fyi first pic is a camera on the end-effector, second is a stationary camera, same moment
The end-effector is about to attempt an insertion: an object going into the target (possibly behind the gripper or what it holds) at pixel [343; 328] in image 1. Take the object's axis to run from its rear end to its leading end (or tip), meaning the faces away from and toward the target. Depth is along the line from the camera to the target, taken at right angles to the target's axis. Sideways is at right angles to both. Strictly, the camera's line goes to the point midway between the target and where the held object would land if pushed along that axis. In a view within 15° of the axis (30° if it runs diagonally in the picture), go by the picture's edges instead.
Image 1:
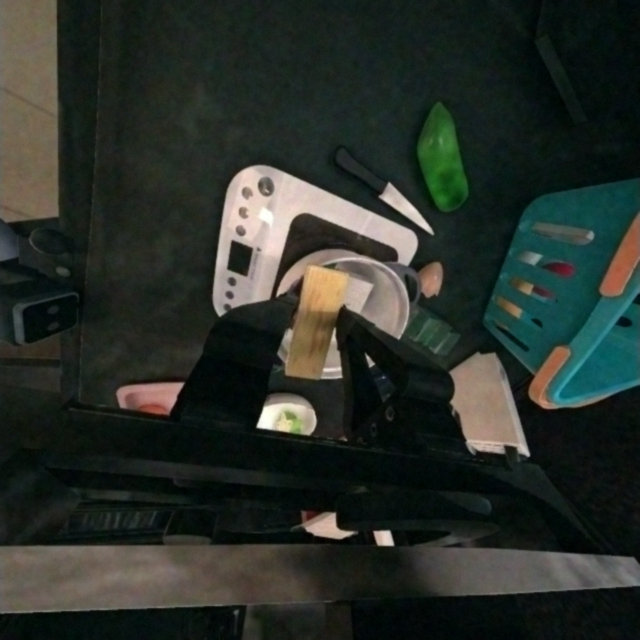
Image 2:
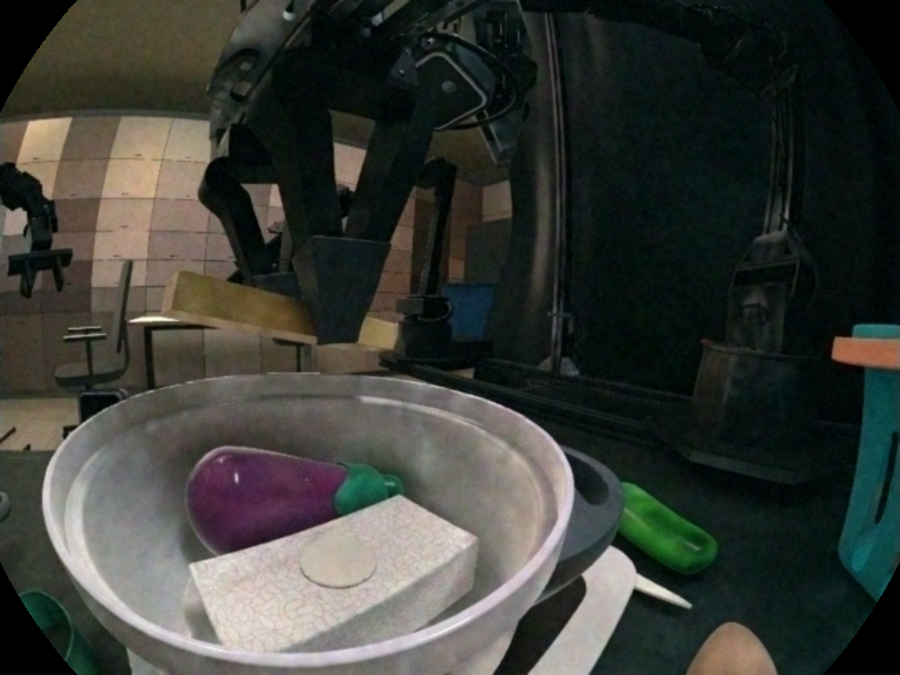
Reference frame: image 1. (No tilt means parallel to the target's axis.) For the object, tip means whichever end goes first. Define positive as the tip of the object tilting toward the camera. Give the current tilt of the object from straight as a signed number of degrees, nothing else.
-13
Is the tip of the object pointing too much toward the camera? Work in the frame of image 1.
No
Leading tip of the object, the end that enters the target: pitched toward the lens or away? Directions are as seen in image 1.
Away
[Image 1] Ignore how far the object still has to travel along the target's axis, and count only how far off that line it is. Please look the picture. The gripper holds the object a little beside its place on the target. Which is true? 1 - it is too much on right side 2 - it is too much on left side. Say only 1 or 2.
2
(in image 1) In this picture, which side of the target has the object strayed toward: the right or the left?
It has strayed toward the left.
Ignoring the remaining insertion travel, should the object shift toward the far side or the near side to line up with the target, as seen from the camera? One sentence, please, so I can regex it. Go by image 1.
It should shift toward the far side.
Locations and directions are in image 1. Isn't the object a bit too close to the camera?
Yes
